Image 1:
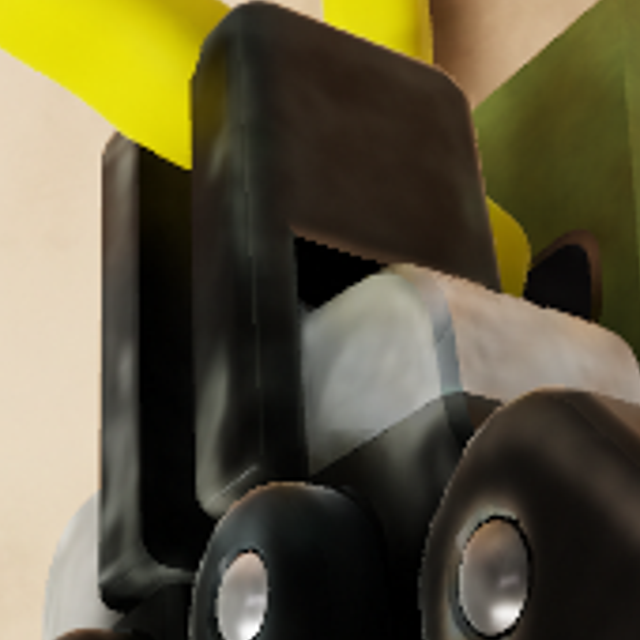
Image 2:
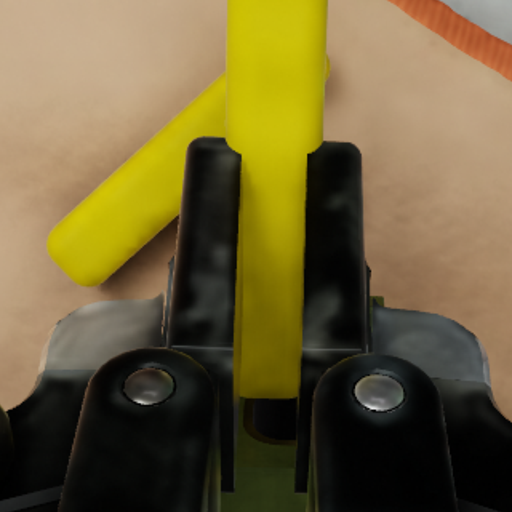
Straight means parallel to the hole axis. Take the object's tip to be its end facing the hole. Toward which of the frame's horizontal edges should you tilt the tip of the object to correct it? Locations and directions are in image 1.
Toward the top edge

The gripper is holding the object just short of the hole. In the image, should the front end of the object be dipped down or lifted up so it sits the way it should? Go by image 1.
up

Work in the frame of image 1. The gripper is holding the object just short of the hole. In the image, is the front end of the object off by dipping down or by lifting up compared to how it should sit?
down

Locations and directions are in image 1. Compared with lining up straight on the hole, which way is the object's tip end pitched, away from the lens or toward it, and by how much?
Toward the lens, 7°

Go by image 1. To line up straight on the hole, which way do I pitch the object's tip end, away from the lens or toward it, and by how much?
Away from the lens, 7°

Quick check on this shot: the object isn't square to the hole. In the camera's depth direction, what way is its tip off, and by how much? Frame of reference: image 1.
Toward the camera, 7°

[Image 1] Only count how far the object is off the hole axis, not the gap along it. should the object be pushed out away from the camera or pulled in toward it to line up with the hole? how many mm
pulled in toward the camera, 6 mm
